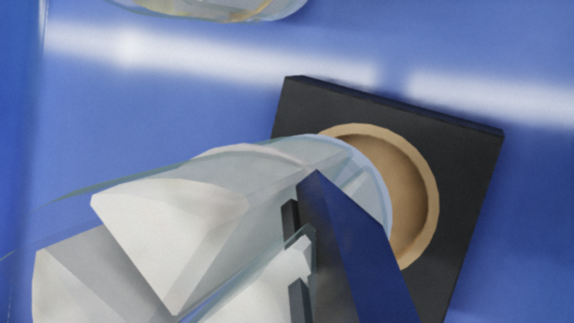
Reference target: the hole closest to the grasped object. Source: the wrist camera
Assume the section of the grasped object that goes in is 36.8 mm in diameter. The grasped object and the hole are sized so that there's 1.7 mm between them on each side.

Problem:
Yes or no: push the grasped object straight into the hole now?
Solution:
No. Move the grasped object 3 mm right and 6 mm down in the image. Then slide it straight in.

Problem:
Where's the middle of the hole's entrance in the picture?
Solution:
(357, 202)

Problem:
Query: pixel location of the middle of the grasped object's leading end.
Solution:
(314, 211)

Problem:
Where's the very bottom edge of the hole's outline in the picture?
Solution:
(356, 269)

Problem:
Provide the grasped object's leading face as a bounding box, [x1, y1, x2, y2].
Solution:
[242, 134, 392, 286]

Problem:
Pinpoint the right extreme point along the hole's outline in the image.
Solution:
(428, 207)

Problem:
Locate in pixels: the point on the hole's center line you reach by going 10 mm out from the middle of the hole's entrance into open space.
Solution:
(350, 210)

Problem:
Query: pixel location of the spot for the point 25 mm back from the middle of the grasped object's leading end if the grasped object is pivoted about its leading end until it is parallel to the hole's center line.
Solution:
(281, 241)

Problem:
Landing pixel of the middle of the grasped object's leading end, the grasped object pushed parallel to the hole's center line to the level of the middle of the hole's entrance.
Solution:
(347, 181)
